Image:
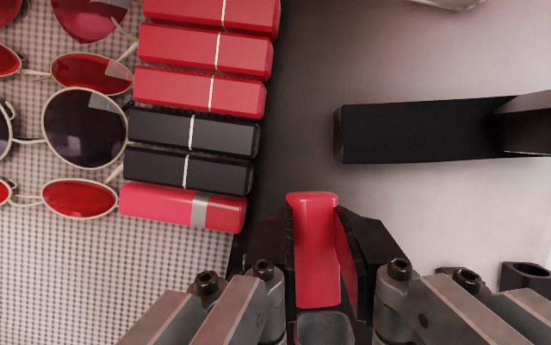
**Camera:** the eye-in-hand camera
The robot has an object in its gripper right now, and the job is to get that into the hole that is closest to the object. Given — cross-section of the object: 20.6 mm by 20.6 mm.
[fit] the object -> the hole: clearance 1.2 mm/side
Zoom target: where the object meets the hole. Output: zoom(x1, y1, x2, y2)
zoom(240, 135, 450, 345)
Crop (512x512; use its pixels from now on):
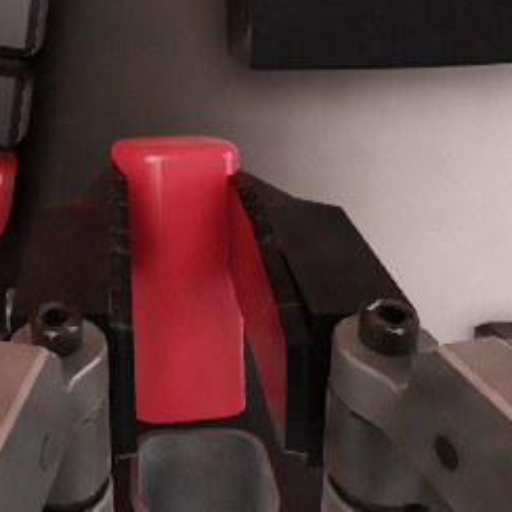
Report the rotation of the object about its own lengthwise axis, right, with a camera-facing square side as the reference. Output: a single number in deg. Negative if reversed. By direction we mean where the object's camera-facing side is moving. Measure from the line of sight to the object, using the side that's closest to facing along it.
14
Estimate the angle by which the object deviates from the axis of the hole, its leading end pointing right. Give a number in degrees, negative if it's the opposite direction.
-1
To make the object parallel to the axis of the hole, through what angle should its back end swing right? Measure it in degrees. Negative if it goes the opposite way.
-1
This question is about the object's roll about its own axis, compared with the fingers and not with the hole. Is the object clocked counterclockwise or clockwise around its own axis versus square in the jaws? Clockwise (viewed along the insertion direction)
counterclockwise
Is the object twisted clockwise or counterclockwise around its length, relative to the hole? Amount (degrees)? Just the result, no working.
counterclockwise, 12°
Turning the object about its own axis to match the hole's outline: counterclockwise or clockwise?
clockwise
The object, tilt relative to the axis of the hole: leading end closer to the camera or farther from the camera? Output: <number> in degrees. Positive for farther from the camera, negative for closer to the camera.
-6
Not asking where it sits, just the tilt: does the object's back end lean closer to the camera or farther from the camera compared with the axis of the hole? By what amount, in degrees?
farther, 6°
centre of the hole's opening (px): (201, 472)
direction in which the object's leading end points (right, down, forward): [0.03, 1.00, 0.02]
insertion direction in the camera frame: [0.06, 0.99, 0.12]
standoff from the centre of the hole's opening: 15.6 mm
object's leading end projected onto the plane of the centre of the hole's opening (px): (183, 471)
